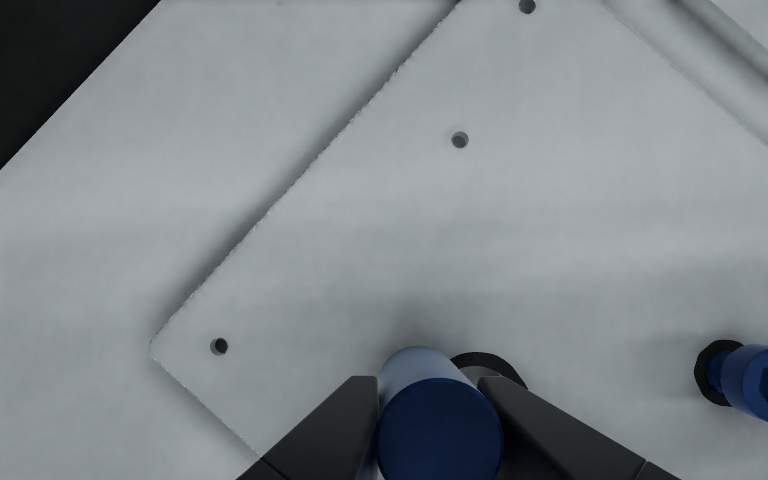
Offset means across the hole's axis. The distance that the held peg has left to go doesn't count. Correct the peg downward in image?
Yes
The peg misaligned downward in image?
No
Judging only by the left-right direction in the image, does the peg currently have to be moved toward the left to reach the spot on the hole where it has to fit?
No
